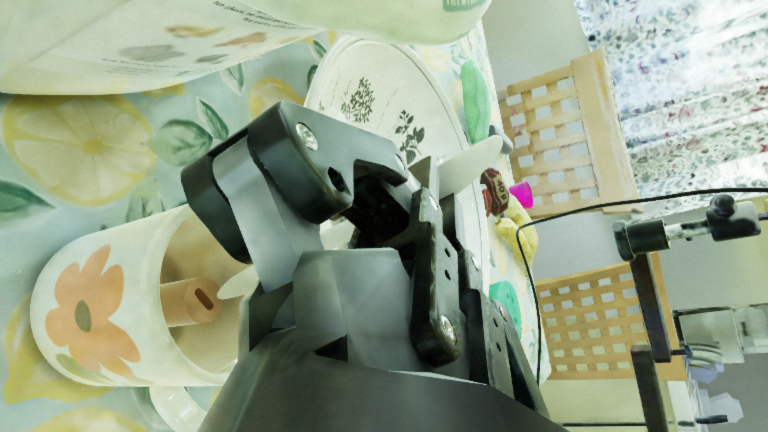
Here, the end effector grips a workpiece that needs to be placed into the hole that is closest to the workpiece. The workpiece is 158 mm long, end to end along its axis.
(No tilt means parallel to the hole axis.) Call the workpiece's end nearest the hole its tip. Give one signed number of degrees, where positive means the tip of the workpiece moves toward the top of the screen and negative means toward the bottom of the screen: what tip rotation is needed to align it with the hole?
13
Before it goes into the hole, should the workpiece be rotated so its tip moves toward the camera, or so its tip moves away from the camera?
It should be rotated so its tip moves away from the camera.
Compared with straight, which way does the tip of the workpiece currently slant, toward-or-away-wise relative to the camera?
Toward the camera
